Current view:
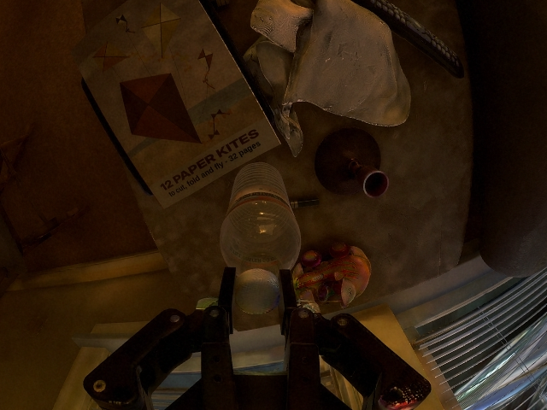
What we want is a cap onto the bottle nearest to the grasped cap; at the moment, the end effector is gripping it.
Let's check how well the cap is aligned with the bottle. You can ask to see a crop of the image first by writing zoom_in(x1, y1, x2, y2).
zoom_in(210, 230, 310, 330)
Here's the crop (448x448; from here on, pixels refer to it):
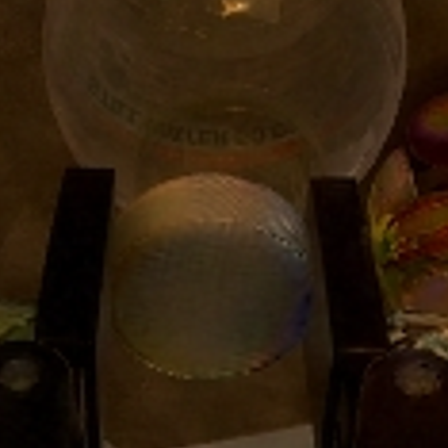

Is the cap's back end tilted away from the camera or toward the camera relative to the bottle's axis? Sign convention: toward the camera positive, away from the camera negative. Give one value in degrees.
4

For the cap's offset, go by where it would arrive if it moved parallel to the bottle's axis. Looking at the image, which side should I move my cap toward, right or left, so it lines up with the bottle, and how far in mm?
Right, 3.1 mm

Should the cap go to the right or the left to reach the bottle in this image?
The right

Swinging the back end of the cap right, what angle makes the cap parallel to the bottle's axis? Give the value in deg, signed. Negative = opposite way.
0

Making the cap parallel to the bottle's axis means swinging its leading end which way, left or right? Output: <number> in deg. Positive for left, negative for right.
0

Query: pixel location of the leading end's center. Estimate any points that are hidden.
[209, 259]

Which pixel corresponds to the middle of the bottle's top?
[230, 222]

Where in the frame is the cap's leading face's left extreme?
[104, 260]

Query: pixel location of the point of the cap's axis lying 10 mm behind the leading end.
[210, 305]

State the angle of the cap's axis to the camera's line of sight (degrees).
38 degrees

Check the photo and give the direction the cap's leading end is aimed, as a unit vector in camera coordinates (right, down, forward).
[-0.07, -0.34, 0.94]

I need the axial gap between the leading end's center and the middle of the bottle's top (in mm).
7.7 mm

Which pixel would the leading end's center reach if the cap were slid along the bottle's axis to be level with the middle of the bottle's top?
[208, 223]

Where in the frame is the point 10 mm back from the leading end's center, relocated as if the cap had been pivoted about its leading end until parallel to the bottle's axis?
[210, 309]

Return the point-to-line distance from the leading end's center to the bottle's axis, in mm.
3.1 mm
